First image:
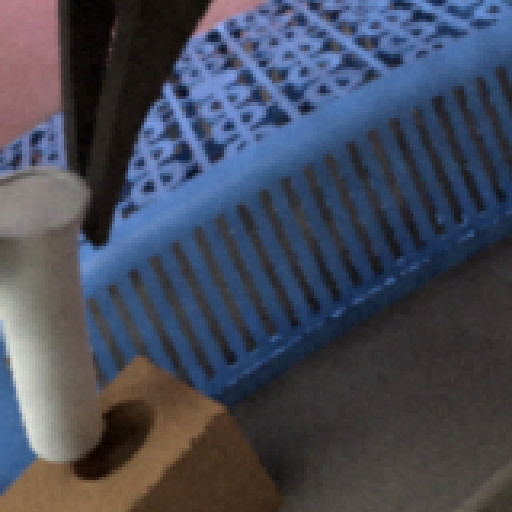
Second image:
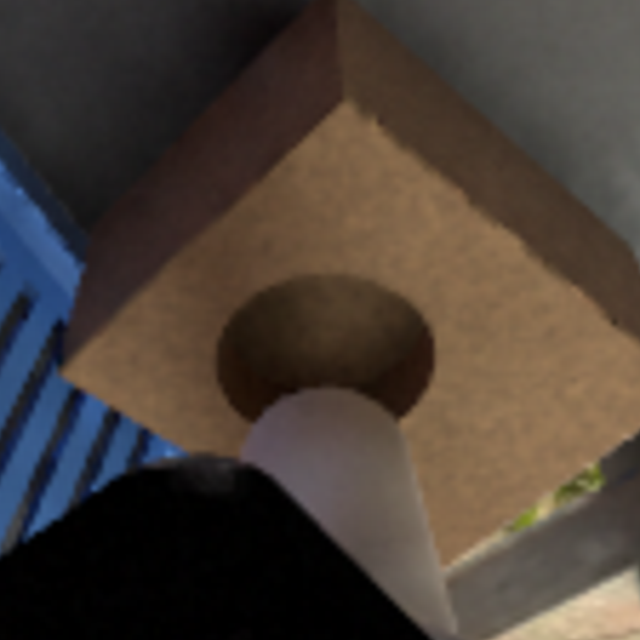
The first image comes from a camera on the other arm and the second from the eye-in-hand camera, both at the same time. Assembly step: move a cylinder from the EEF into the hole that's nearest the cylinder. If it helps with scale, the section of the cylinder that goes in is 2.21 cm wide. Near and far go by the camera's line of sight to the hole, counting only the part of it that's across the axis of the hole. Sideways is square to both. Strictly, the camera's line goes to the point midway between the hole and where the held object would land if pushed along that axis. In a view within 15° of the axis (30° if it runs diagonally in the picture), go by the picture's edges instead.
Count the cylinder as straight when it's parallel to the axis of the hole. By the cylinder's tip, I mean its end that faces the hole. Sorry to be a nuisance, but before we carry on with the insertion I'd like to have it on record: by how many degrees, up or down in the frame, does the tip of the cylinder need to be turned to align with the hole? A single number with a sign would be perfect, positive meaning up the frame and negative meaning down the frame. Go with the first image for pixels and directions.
+18.7°
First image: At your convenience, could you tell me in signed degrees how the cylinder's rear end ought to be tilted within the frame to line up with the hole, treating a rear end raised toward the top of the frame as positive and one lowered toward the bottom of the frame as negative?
-18.7°
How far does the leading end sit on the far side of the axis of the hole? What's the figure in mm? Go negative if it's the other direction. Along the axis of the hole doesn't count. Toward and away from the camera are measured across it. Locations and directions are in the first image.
8.1
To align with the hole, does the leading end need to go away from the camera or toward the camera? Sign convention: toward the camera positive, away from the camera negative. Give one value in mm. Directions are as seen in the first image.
8.1
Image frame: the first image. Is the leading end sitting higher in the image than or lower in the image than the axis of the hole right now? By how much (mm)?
Lower, 9.5 mm
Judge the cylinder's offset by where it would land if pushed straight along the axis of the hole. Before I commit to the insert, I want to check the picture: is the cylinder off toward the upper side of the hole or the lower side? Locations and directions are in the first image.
It's off toward the lower side in the picture.
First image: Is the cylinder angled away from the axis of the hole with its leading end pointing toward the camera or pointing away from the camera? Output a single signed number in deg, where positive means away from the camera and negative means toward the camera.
15.5
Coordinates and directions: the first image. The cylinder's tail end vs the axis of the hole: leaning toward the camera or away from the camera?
Toward
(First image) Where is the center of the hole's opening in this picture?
(112, 438)
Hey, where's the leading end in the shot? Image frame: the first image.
(66, 432)
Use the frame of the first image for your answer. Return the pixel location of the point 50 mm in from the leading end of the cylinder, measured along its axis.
(36, 263)
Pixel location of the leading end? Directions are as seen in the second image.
(325, 468)
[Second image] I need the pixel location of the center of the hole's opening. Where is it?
(326, 363)
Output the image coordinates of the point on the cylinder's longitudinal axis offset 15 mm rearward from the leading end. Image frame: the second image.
(327, 517)
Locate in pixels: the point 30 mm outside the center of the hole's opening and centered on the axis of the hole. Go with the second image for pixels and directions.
(334, 551)
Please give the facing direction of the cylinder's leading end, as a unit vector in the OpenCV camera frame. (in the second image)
[-0.06, -0.14, 0.99]
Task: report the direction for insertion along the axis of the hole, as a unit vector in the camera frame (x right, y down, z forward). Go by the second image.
[-0.07, -0.53, 0.84]
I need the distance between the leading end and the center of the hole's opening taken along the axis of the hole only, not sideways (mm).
6.0 mm
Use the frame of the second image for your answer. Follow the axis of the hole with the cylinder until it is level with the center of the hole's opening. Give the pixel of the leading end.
(324, 435)
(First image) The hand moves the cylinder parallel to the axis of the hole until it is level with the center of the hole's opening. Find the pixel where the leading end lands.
(78, 449)
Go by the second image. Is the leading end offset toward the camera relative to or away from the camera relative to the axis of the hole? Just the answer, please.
Away
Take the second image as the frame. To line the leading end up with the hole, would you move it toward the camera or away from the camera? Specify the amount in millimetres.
Toward, 12.5 mm
